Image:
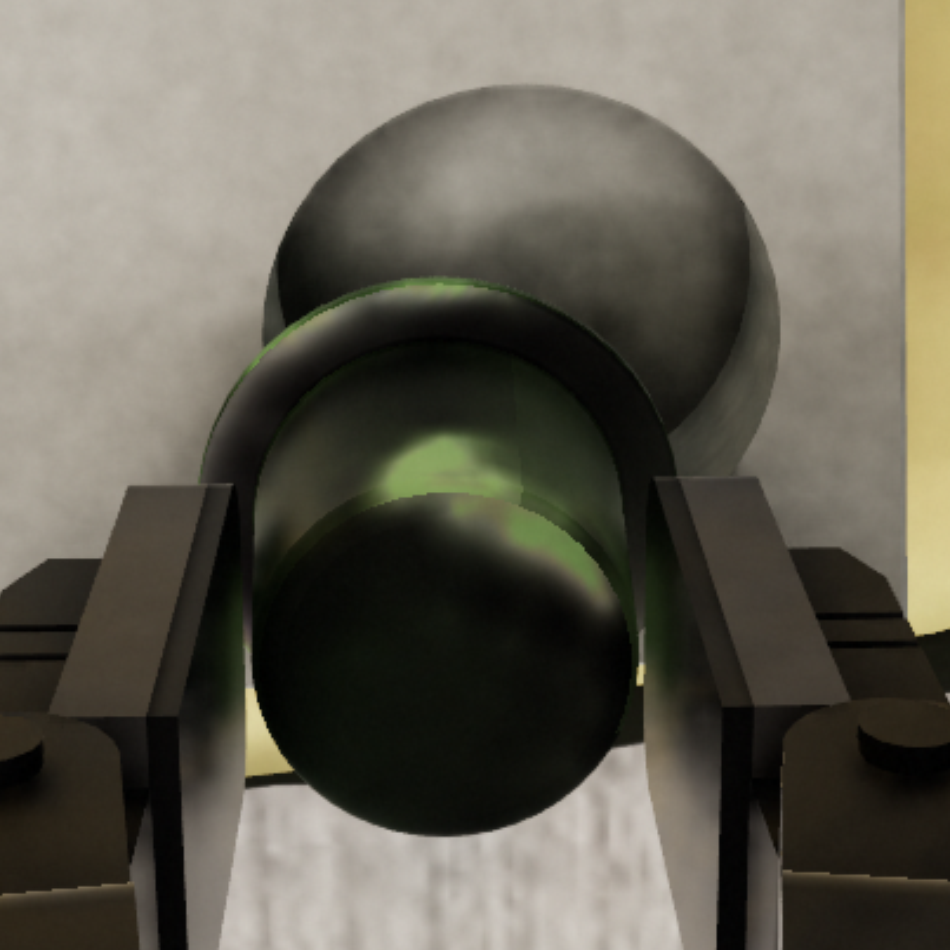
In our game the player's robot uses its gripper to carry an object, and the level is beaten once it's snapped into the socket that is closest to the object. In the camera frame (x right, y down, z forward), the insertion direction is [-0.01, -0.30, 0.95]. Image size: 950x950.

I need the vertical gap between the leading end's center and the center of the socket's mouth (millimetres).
1 mm
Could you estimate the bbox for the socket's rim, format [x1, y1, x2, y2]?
[262, 83, 780, 578]
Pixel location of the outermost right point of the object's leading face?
[677, 492]
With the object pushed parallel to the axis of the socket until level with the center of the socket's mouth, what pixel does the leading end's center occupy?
[438, 501]
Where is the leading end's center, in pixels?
[438, 506]
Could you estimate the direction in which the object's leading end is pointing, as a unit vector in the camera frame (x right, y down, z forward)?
[-0.03, -0.27, 0.96]
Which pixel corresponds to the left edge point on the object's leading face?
[198, 521]
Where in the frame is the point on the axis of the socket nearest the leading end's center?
[522, 343]
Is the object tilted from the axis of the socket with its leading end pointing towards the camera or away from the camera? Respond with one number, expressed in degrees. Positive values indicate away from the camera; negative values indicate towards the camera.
+1
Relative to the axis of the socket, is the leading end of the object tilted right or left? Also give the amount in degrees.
left, 1 deg
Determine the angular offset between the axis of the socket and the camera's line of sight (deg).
18 deg
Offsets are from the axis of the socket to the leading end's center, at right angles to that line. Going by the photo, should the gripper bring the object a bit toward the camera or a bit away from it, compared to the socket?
A bit toward the camera, 12 mm.
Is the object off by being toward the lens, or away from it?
Away from the lens, 12 mm.
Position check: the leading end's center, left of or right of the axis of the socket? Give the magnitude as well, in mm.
left, 7 mm
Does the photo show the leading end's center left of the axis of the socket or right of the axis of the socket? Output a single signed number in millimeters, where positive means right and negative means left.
-7
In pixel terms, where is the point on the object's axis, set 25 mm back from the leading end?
[445, 648]
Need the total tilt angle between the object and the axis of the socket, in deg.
2 deg
